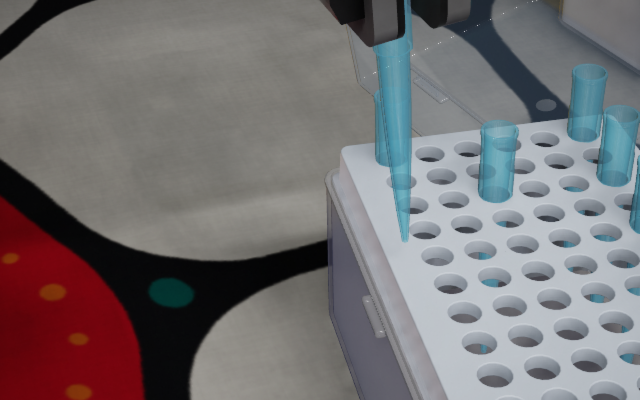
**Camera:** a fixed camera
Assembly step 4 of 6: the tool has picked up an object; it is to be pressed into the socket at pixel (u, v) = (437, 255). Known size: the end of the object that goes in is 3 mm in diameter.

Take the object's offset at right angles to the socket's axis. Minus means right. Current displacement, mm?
8 mm
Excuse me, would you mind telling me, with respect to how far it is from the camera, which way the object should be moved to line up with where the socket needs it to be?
Farther from the camera
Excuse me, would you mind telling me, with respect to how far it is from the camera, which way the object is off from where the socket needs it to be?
Too near the camera
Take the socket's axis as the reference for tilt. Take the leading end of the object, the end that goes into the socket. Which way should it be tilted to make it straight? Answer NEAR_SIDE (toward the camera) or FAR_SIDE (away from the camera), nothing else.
NEAR_SIDE
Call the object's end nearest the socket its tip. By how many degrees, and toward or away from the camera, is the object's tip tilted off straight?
2 degrees, away from the camera.
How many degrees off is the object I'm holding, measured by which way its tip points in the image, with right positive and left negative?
5°
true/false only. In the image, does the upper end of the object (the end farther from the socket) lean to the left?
true
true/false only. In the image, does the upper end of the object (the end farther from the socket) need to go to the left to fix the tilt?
false
